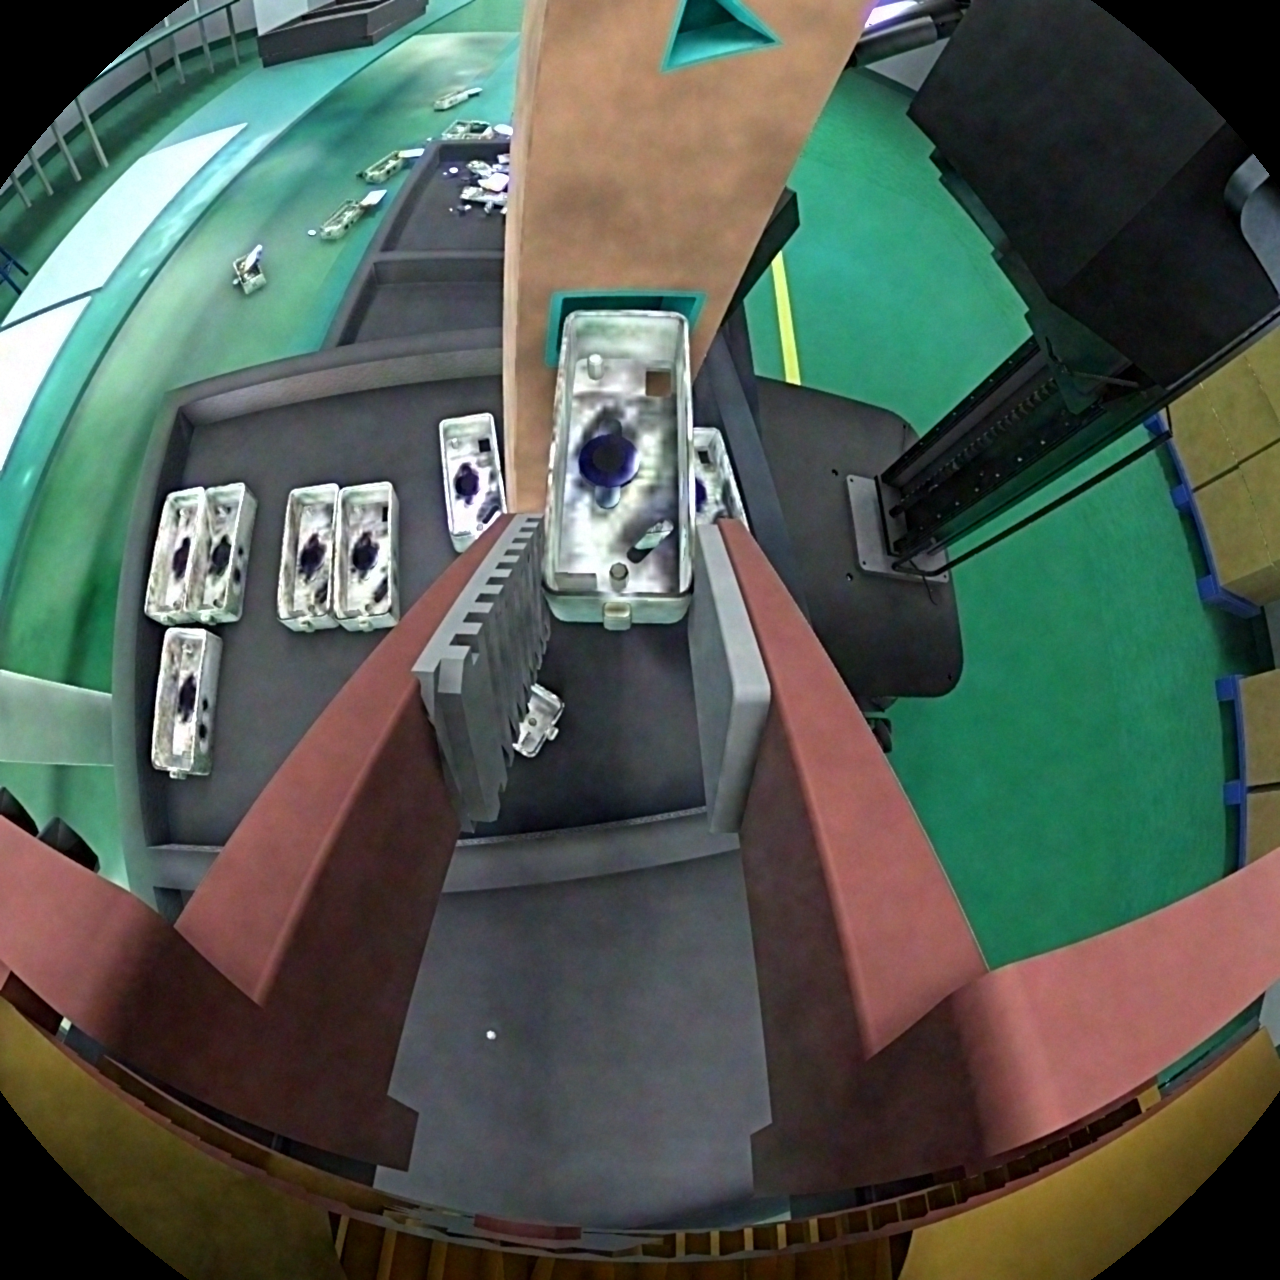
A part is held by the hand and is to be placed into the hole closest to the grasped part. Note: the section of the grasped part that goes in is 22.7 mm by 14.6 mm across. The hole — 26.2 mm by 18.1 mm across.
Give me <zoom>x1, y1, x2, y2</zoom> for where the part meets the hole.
<zoom>350, 170, 900, 720</zoom>
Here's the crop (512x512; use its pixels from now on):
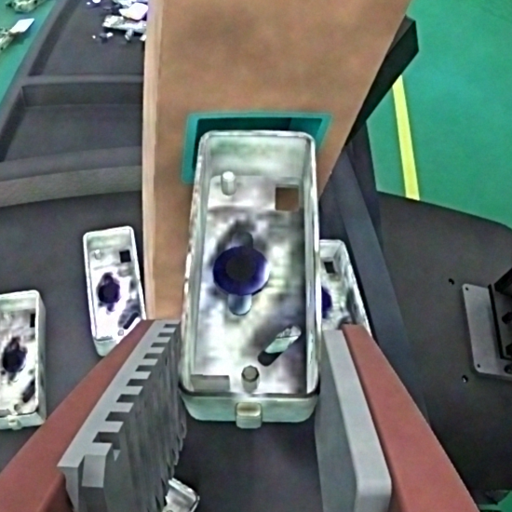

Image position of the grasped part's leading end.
[257, 150]

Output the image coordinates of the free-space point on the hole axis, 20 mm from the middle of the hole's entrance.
[276, 217]

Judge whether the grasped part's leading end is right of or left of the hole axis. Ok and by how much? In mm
0.5 mm right

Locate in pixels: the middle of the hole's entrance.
[254, 147]

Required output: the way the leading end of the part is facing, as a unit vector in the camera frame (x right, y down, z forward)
[0.01, -0.98, 0.21]

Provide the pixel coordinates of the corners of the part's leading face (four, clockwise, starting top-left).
[208, 126], [308, 128], [302, 173], [212, 171]

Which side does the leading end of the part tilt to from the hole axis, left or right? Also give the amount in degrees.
14° right

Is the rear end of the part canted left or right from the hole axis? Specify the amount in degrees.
14° left

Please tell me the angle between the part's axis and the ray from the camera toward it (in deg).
45

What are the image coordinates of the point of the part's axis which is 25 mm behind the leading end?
[254, 243]

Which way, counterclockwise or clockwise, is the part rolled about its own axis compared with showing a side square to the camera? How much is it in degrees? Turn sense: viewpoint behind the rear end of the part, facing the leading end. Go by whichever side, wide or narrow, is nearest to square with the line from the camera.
1° counterclockwise

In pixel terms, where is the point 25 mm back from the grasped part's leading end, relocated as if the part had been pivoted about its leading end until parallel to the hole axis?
[286, 240]

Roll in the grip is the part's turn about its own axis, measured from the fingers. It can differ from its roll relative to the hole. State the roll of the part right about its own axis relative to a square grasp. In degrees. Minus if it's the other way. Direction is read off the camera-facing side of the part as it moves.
1

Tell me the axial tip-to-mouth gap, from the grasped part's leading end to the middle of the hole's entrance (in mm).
1.4

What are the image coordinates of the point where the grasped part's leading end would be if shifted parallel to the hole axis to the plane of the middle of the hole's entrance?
[256, 145]

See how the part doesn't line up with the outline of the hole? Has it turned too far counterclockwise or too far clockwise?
counterclockwise
